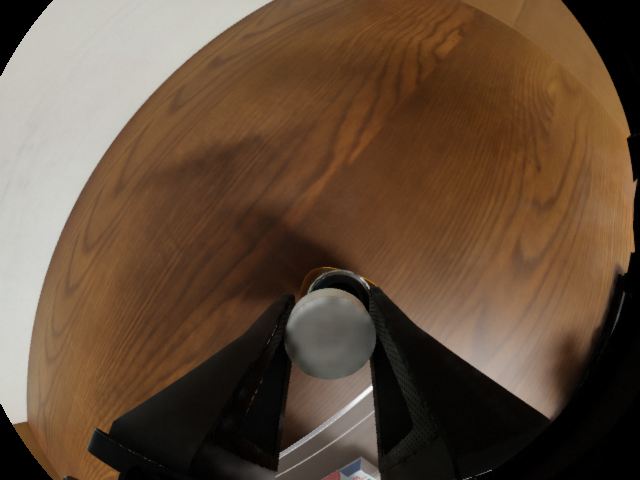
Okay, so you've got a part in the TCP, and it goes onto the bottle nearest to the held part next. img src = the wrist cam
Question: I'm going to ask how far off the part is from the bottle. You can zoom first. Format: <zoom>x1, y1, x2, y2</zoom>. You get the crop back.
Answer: <zoom>250, 220, 450, 420</zoom>
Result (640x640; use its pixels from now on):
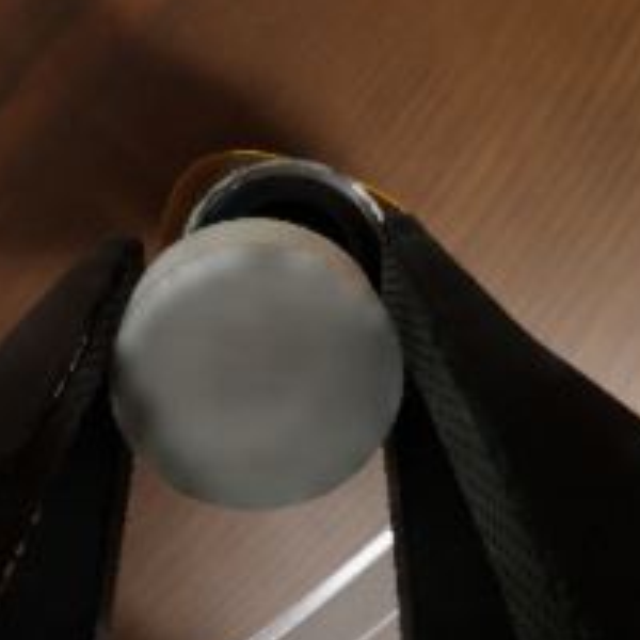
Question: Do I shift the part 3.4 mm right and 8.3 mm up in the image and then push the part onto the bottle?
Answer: No. Swing the part's tail end 5.6° left and 9.1° up in the image, pivoting on its leading end. Then make that move, and guide it straight on.
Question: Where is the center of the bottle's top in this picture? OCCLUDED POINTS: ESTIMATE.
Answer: (283, 273)
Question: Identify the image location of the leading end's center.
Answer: (253, 346)
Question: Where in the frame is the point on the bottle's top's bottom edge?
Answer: (283, 374)
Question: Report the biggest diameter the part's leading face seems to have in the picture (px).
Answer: 262
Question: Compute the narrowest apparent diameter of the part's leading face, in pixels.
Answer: 242
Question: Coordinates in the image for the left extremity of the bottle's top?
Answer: (181, 272)
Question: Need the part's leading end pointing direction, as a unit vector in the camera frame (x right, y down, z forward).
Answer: [0.01, 0.04, 1.00]
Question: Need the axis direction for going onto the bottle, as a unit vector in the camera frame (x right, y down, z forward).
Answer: [0.10, 0.19, 0.98]
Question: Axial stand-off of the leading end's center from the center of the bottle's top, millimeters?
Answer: Can't tell exactly from nearly end-on: about 2 to 13 mm. A side view would settle it.
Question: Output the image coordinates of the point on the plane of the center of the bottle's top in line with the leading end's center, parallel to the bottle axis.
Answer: (256, 340)
